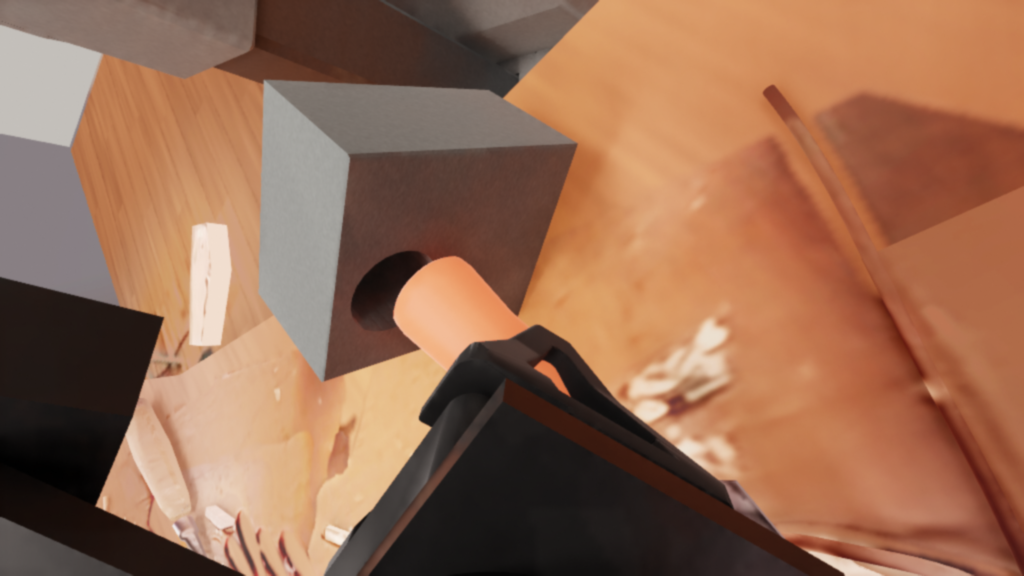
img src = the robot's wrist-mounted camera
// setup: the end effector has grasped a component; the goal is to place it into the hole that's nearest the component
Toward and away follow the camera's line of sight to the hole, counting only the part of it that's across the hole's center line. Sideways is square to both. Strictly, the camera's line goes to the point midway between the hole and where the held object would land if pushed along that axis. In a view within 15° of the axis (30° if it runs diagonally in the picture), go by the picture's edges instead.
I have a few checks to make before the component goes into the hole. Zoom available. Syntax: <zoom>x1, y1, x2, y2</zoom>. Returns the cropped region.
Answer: <zoom>320, 180, 520, 380</zoom>
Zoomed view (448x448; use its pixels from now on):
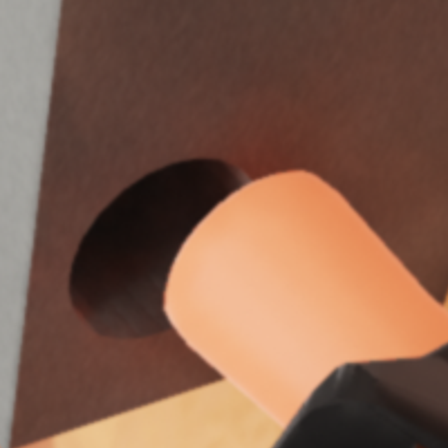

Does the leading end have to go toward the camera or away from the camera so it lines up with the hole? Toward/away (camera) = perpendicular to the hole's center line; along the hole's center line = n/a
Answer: toward

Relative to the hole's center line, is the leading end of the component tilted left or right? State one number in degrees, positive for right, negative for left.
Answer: -0.4

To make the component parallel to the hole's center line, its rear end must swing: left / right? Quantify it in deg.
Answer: 0.4 deg left

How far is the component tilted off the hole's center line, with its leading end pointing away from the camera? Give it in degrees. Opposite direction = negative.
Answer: -11.8

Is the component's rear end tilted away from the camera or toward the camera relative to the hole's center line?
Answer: away

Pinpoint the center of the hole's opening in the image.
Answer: (169, 251)

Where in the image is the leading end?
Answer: (238, 242)

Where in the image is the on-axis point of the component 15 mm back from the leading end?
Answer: (298, 302)

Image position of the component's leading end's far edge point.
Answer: (264, 272)

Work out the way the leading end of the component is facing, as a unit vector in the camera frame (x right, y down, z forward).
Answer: [-0.69, -0.63, 0.34]

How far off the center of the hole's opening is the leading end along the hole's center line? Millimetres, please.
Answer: 4.1 mm

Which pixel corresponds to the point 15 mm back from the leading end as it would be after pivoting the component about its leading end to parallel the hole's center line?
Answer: (292, 296)

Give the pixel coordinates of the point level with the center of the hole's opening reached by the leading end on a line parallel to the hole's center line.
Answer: (224, 228)

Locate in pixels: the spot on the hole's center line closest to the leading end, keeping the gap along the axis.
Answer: (182, 266)
